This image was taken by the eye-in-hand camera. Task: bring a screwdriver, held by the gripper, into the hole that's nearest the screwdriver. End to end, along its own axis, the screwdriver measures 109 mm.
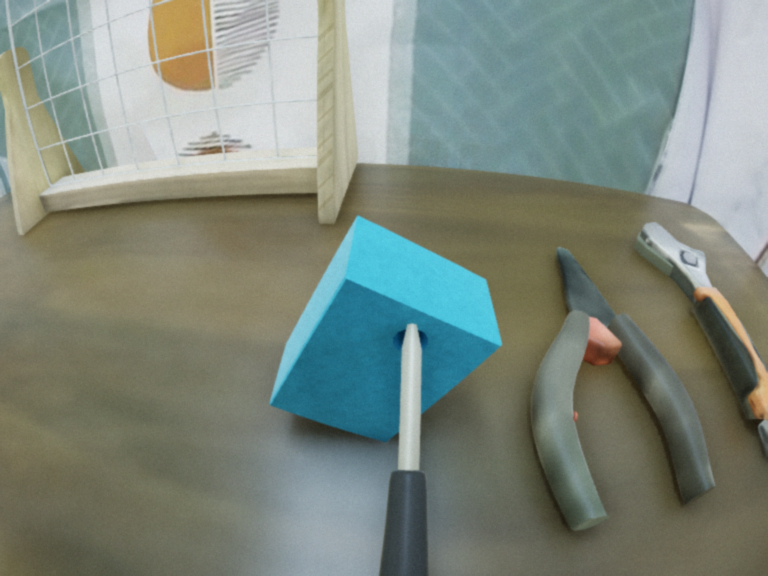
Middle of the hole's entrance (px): (410, 341)
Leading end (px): (412, 325)
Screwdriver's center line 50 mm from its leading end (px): (405, 537)
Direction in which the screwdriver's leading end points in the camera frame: [0.04, -0.91, 0.41]
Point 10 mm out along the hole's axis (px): (410, 372)
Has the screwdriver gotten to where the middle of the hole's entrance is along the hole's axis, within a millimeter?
Yes
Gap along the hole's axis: 1 mm
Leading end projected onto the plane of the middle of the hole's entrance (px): (411, 323)
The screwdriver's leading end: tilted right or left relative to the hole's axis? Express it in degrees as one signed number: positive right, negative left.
+2
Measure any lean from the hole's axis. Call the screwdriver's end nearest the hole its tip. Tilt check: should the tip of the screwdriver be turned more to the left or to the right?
left
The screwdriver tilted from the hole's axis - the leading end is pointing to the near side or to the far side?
Near side
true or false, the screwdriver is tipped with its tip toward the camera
true
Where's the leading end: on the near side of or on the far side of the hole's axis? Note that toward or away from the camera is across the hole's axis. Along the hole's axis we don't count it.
Near side
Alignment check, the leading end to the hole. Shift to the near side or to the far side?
Far side
